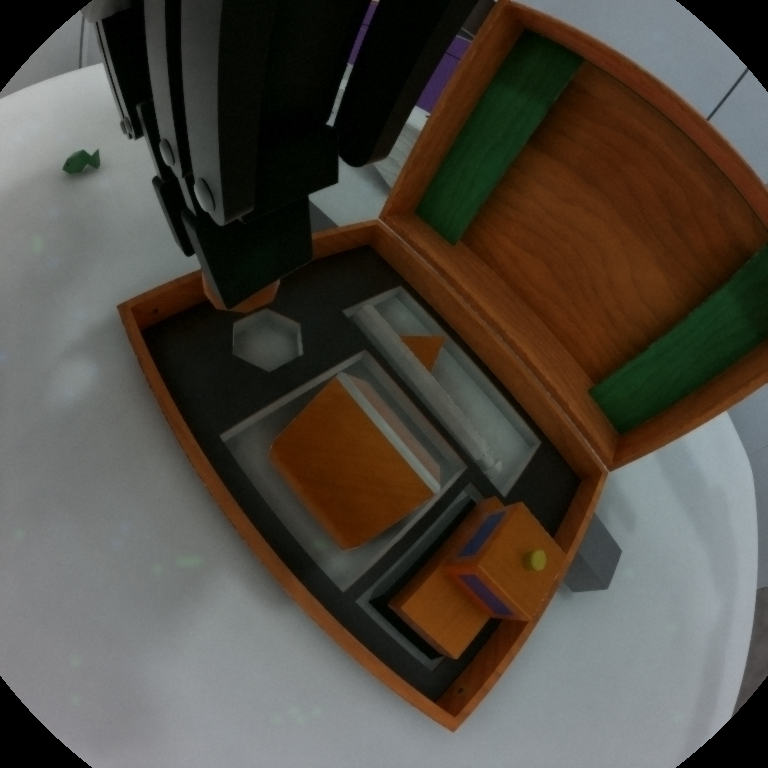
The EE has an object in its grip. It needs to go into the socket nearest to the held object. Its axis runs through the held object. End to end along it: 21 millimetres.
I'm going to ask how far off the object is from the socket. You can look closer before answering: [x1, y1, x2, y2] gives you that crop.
[130, 220, 340, 430]
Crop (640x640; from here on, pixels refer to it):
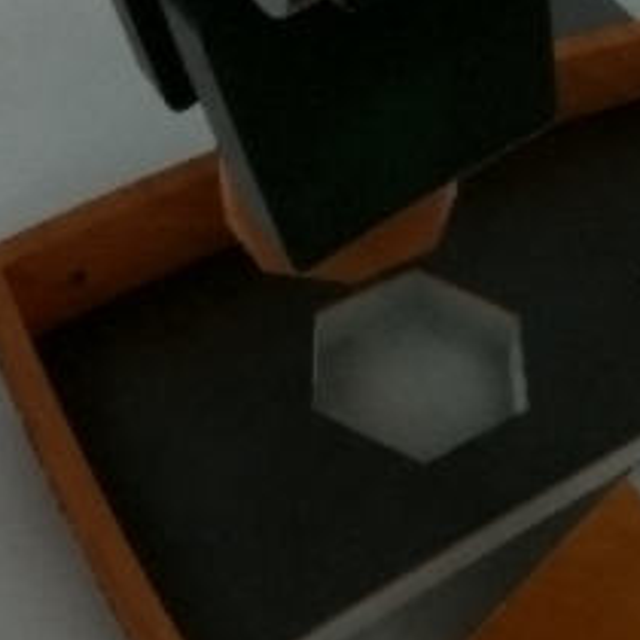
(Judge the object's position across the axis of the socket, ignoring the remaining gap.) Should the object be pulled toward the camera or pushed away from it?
pushed
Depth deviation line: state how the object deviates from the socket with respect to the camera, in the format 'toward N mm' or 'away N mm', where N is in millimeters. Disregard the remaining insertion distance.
toward 1 mm
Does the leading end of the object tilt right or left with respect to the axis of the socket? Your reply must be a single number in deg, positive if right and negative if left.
5
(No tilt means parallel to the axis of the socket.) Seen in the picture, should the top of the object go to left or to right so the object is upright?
right
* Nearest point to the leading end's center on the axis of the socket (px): (440, 206)
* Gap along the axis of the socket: 1.8 cm
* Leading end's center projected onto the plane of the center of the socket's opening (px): (337, 365)
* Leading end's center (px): (341, 211)
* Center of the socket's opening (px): (419, 357)
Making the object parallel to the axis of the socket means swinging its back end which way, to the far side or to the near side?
Near side
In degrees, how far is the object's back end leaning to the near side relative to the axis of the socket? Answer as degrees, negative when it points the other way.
-7
